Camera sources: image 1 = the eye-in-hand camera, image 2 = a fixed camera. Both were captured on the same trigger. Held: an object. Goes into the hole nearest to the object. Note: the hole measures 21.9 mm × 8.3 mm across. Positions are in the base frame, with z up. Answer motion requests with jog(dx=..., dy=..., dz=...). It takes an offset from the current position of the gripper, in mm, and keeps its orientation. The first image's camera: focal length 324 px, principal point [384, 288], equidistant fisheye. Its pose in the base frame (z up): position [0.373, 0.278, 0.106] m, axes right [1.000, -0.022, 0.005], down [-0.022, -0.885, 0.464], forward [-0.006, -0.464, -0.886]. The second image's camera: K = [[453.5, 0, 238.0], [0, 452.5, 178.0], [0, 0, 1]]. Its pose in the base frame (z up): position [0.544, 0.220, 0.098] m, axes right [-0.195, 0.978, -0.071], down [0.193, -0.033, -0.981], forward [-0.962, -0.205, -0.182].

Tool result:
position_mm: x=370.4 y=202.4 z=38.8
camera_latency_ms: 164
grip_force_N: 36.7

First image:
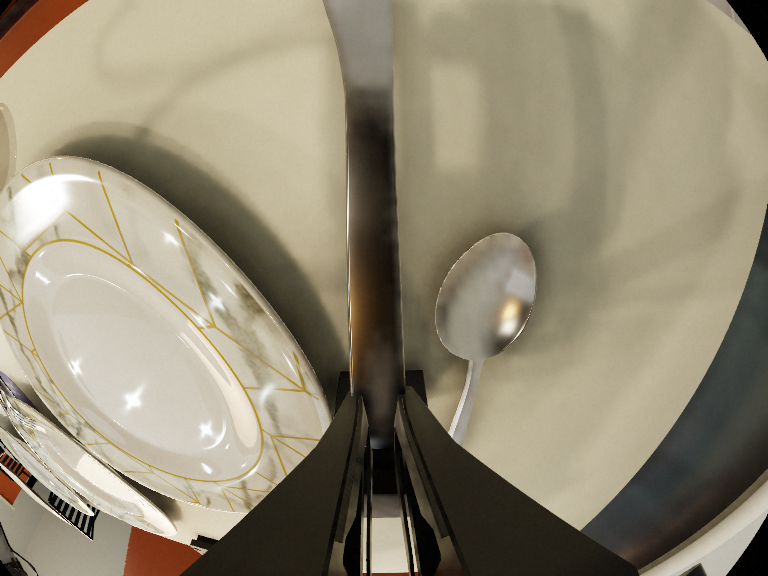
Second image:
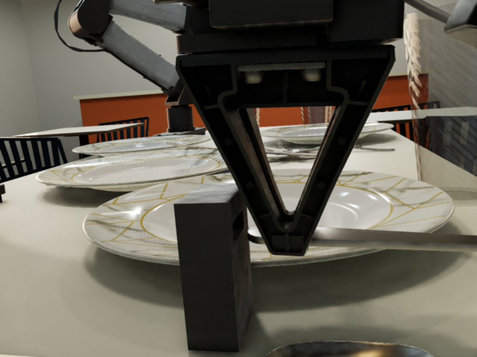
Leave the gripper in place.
jog(dx=0.0, dy=0.0, dz=0.0)
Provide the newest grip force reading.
36.7 N
